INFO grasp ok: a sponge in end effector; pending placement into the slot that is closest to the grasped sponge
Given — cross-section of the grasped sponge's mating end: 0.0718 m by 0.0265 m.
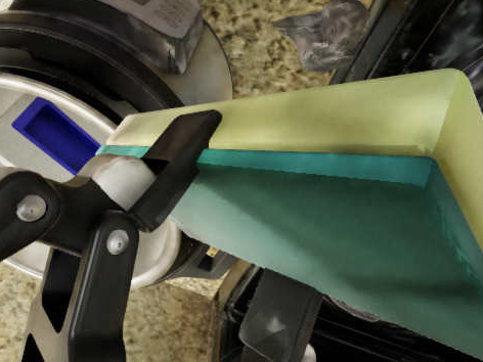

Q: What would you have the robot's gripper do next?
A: Swing the sponge's back end 4 degrees up in the image and 2 degrees away from the camera, pivoting on its leading end. Move the sponge 22 mm up in the image and 6 mm towards the camera. Then slide it straight in.
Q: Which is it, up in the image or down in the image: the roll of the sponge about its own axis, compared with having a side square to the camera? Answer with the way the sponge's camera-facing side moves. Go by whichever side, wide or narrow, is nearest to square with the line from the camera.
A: Up
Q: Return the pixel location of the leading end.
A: [159, 178]
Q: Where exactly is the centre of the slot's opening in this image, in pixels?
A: [70, 145]
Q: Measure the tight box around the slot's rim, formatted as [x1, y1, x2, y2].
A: [22, 102, 112, 185]
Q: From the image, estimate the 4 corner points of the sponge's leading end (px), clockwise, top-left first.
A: [127, 113], [212, 197], [188, 237], [93, 154]
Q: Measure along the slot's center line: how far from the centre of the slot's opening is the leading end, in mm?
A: Can't tell exactly from this far: about 116 to 145 mm. A closer look would help.
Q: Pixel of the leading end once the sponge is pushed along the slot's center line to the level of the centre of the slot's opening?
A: [77, 172]
